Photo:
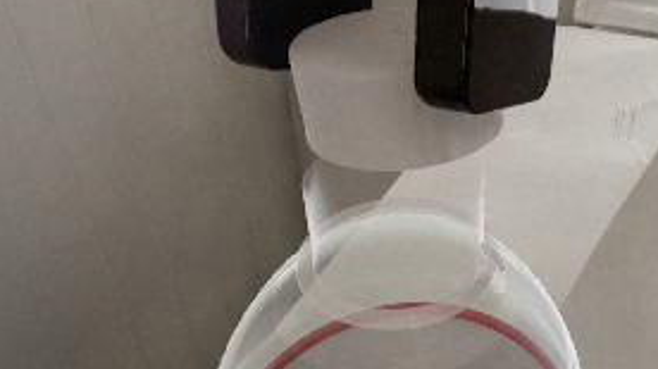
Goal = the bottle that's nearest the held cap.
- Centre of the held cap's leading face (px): (408, 122)
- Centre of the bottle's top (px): (400, 250)
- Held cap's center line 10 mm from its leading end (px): (398, 53)
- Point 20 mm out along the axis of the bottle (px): (395, 127)
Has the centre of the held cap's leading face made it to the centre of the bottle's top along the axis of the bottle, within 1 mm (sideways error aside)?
No
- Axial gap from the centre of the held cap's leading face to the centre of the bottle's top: 16.6 mm
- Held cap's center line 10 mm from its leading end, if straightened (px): (405, 54)
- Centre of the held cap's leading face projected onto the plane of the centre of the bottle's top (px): (411, 217)
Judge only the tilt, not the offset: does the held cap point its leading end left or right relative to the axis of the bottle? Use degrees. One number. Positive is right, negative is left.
+6
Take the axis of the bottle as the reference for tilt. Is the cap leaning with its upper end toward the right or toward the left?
Its upper end is leaning toward the left.
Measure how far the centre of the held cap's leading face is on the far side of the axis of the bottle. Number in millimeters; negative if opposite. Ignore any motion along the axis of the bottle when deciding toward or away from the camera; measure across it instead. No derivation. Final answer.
+8.3
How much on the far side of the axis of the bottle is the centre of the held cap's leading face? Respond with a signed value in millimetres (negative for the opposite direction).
+8.3
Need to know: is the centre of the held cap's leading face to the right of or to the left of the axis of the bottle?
Right
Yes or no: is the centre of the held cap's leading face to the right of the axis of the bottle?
Yes
